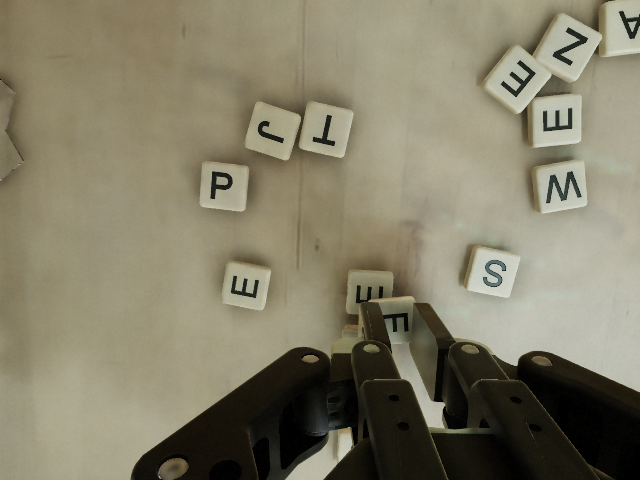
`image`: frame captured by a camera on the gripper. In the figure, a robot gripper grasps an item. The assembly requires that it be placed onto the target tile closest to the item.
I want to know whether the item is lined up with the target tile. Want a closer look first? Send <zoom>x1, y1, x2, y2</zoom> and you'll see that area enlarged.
<zoom>300, 230, 460, 390</zoom>
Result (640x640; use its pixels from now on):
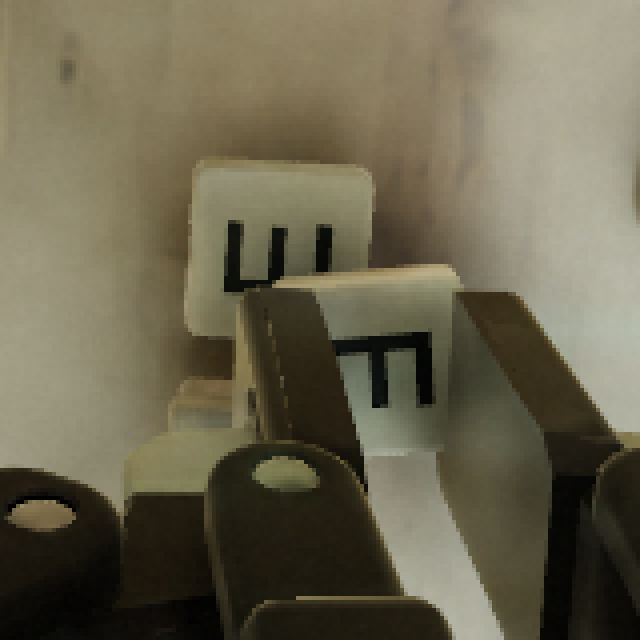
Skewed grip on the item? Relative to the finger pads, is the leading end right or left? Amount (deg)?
0°
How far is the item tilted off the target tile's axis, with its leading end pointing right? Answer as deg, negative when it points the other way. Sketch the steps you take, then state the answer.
Leading end at x=366, y=356
10 mm back along its center line: x=383, y=395
If it were straight, that would be at x=380, y=392
The difference has a component of 2.6 px right
At about 10.3 px/mm, that's 2.6 / 10.3 = 0.3 mm
Its rear end leans asin(0.3 / 10) = 2° that way, so its leading end points left
So: -2
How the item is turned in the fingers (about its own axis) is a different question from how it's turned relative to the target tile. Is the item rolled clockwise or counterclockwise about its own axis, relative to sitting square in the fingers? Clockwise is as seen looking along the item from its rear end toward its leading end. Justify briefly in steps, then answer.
Across its leading end, its midline runs from x=275, y=364 to x=458, y=348
Square in the fingers, that would run from x=274, y=354 to x=458, y=357
So it's rolled about 7° counterclockwise
So: Counterclockwise
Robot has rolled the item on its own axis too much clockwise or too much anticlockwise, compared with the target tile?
anticlockwise
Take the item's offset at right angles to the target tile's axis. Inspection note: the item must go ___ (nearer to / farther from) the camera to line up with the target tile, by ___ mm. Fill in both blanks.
Nearer to, 11.4 mm
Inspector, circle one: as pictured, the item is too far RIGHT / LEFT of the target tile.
Right
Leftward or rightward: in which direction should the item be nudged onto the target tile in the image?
Leftward
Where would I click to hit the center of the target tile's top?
x=279, y=257
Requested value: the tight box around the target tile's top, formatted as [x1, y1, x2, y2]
[184, 164, 377, 349]
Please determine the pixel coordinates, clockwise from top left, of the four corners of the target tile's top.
x=195, y=164, x=377, y=175, x=363, y=349, x=184, y=338
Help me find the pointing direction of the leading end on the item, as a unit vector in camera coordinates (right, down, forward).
[0.00, -0.19, 0.98]
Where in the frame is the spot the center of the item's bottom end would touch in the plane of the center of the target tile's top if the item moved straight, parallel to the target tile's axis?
x=360, y=340
